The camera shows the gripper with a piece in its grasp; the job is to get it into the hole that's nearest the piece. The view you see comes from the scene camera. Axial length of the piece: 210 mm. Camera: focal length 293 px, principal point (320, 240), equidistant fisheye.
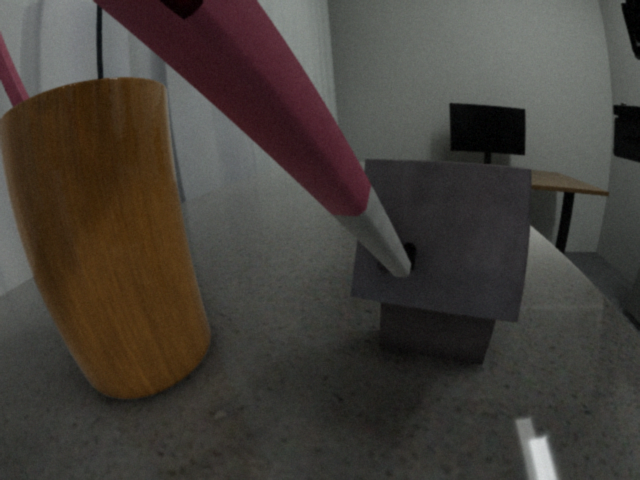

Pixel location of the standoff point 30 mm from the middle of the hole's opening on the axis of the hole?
(363, 259)
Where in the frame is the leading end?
(402, 268)
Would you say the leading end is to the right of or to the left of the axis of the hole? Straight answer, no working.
Right
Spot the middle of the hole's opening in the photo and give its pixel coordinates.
(396, 257)
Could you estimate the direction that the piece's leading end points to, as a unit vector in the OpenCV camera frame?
[0.42, 0.32, 0.85]
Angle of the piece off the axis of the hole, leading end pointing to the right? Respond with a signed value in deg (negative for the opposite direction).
-1.1
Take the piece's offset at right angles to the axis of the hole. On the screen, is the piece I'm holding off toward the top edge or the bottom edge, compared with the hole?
bottom
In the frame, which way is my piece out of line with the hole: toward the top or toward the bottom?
bottom
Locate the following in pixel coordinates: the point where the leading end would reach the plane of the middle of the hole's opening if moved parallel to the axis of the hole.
(409, 267)
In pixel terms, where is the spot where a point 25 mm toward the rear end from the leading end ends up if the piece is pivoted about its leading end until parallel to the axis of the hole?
(373, 275)
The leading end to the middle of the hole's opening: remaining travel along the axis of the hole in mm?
Hard to tell from nearly end-on: probably 10 to 21 mm. A side view would settle it.
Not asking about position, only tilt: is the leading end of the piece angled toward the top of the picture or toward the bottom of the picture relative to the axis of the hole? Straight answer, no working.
Down
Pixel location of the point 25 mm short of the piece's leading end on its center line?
(377, 235)
